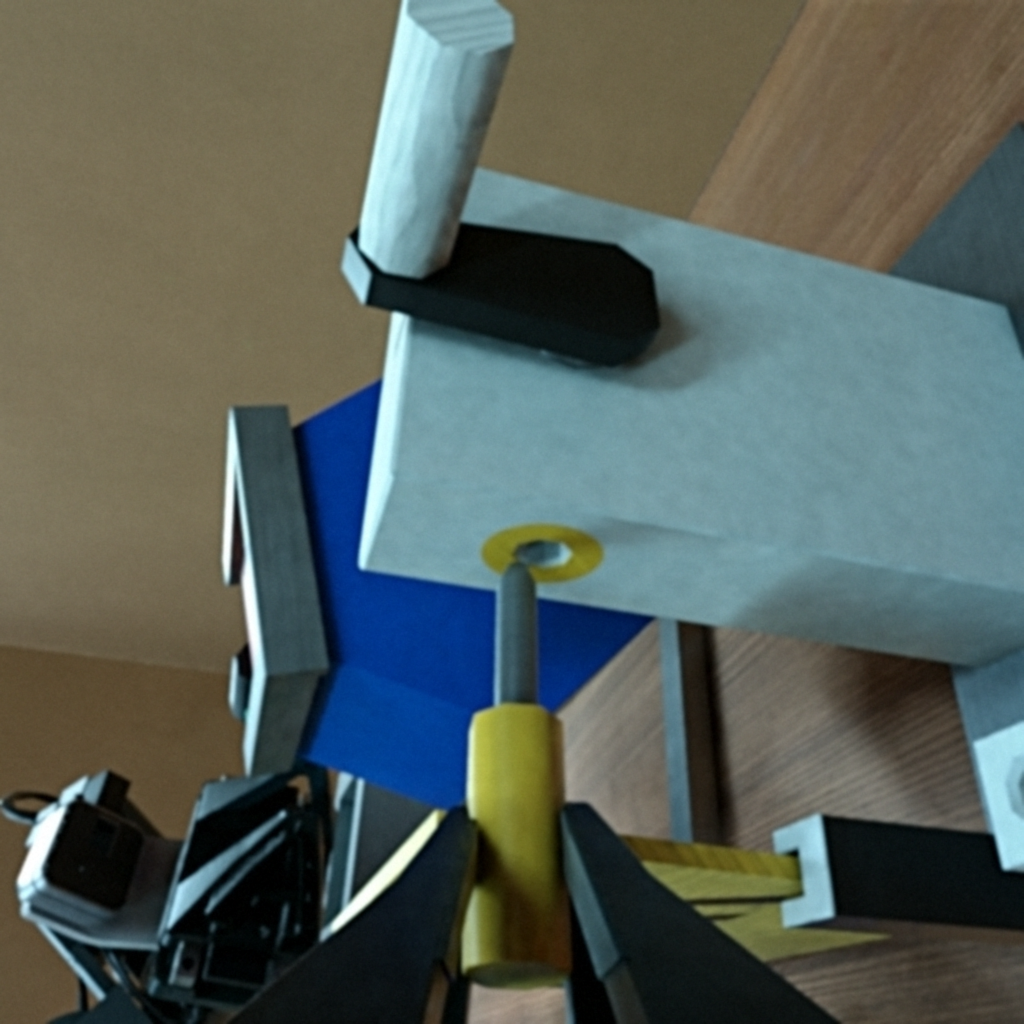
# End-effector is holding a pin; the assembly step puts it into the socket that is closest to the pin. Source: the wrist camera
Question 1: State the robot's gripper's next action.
Tilt the pin's back end 9 deg away from the camera, pivoting on its leading end. Move the pin 5 mm right and 2 mm away from the camera. Then push it straight in.

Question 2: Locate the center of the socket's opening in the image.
(542, 555)

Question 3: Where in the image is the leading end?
(517, 566)

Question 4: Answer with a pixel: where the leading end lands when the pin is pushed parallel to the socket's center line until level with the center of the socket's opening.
(517, 550)
